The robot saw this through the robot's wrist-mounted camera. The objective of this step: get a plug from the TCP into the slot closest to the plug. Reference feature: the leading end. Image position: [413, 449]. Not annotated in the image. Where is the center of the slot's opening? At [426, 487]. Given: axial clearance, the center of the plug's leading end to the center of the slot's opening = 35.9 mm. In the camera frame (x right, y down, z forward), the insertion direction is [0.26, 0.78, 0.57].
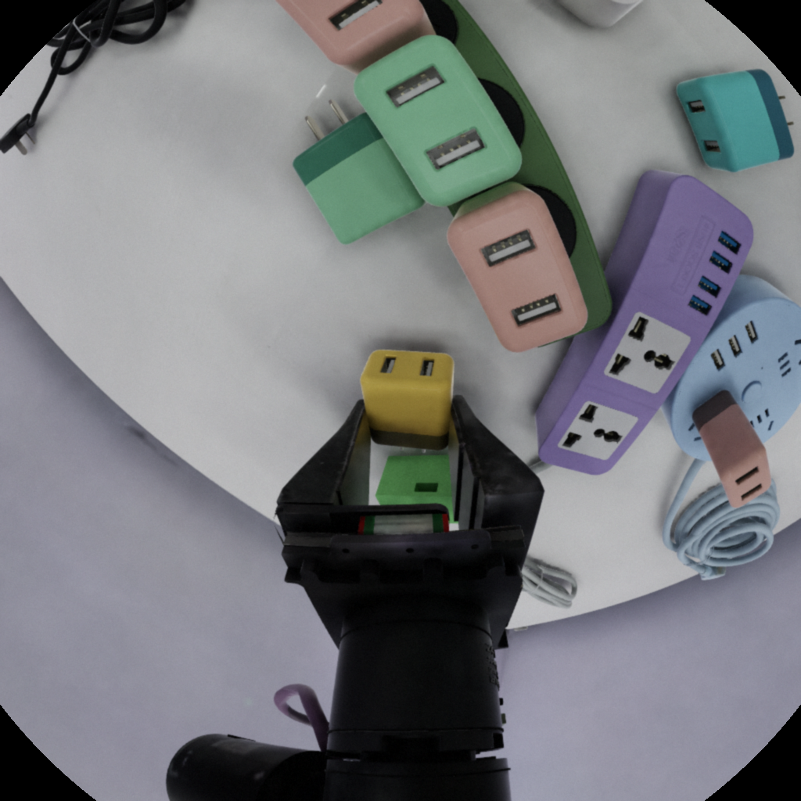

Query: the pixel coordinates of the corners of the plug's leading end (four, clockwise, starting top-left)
[402, 444], [426, 447], [424, 454], [400, 451]

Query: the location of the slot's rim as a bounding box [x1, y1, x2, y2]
[413, 482, 438, 491]

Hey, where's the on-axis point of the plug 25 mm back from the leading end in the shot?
[411, 420]

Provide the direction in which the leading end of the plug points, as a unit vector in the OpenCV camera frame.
[0.07, 0.72, 0.69]

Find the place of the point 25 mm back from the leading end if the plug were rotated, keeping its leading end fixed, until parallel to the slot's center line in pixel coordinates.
[402, 417]

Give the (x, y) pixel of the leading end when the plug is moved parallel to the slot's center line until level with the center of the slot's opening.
[426, 487]

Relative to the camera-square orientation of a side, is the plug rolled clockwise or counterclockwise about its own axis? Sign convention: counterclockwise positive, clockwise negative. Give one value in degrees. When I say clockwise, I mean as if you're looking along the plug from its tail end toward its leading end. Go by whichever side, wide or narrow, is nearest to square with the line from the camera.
-13

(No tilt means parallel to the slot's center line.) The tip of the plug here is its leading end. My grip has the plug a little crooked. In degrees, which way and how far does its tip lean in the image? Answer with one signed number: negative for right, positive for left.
9°

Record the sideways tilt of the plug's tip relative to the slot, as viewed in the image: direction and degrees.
Left, 9°

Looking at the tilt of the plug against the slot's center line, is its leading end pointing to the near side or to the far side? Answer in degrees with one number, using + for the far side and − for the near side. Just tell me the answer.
+9

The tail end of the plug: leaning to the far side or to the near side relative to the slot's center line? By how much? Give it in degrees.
9 deg to the near side

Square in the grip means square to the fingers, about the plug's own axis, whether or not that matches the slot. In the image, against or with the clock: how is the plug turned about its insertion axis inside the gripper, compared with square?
with the clock

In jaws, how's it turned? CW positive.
+11°
